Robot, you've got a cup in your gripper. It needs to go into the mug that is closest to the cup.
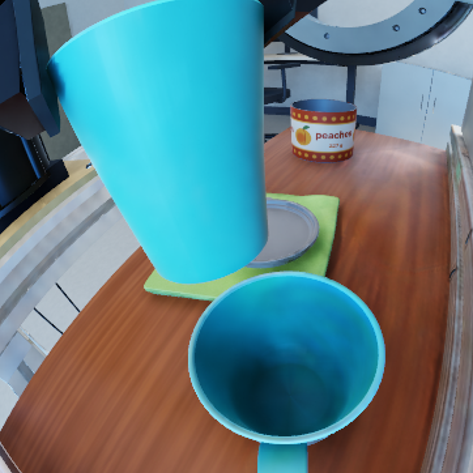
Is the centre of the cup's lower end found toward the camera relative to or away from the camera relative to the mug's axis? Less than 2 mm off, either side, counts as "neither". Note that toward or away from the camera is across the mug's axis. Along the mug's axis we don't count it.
away
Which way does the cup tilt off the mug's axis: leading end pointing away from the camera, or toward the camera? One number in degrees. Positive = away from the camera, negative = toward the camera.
-6
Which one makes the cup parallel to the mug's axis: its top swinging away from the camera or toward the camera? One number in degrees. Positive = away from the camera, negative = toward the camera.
-6
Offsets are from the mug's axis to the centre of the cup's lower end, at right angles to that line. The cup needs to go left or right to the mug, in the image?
Right
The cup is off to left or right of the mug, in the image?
Left
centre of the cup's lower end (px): [211, 246]
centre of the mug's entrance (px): [285, 342]
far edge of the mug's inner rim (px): [266, 276]
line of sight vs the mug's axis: 31°
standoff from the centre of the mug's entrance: 26.0 mm
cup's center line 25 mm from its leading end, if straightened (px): [188, 155]
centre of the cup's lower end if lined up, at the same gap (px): [280, 279]
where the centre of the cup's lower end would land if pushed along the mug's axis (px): [229, 309]
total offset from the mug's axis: 21.7 mm
